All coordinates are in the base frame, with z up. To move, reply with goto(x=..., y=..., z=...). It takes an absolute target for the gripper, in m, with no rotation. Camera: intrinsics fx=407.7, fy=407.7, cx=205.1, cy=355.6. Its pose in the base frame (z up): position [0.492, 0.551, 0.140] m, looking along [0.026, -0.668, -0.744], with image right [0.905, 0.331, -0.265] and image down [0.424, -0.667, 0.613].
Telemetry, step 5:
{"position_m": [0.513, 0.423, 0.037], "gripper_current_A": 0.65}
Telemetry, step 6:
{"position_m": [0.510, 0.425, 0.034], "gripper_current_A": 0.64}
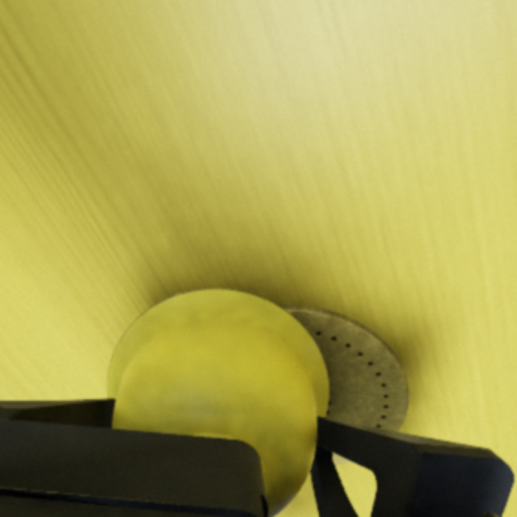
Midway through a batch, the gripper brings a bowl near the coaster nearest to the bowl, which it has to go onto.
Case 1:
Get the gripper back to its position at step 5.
goto(x=0.513, y=0.423, z=0.037)
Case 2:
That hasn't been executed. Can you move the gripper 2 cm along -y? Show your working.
Now at [0.510, 0.425, 0.034]
Move by [0.000, -0.020, 0.000]
x: 0.510 + 0.000 = 0.510
y: 0.425 - 0.020 = 0.405
z: 0.034 + 0.000 = 0.034
Final answer: goto(x=0.510, y=0.405, z=0.034)
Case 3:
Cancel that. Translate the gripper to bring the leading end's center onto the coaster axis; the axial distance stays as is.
goto(x=0.543, y=0.424, z=0.034)
